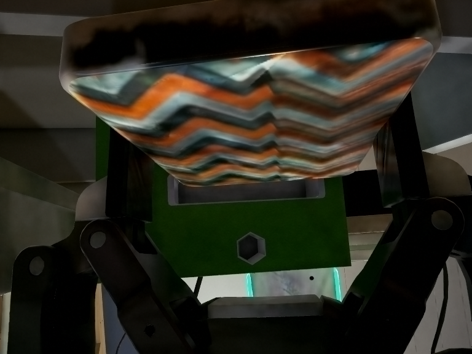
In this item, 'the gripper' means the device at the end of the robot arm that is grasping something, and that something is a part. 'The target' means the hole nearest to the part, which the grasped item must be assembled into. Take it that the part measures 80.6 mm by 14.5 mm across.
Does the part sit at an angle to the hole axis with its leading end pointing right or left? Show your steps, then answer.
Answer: Leading end at (266, 168)
50 mm back along its center line: (257, 129)
If it were straight, that would be at (289, 141)
The difference has a component of 31.3 px left
At about 2.83 px/mm, that's 31.3 / 2.83 = 11.1 mm
Its tail end leans asin(11.1 / 50) = 13° that way, so its leading end points right
So: right
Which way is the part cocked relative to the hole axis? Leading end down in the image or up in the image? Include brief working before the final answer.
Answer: Leading end at (266, 168)
50 mm back along its center line: (257, 129)
If it were straight, that would be at (289, 141)
The difference has a component of 13.0 px up in the image
At about 2.77 px/mm, that's 13.0 / 2.77 = 4.7 mm
Its tail end leans asin(4.7 / 50) = 5° that way, so its leading end points down in the image
So: down
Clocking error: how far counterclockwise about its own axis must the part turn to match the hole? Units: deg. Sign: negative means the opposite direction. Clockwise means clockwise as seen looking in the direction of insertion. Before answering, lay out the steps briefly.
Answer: Across its leading end, its midline runs from (191, 174) to (345, 162)
Matched to the hole, that would run from (191, 175) to (345, 161)
So it's rolled about 1° clockwise
So: 1
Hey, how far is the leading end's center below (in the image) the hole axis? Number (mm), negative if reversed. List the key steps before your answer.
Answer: Leading end at (266, 168), hole at (247, 185)
Gap along the axis ≈ 30.8 mm
Pushed straight in, it lands at (257, 178)
Its miss has a component of 7.6 px up in the image
Scale that way ≈ 1.73 px/mm
Offset = 7.6 / 1.73 = 4.4 mm
So: -4.4
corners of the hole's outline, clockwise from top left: (173, 174), (316, 168), (319, 196), (174, 204)
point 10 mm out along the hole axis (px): (249, 183)
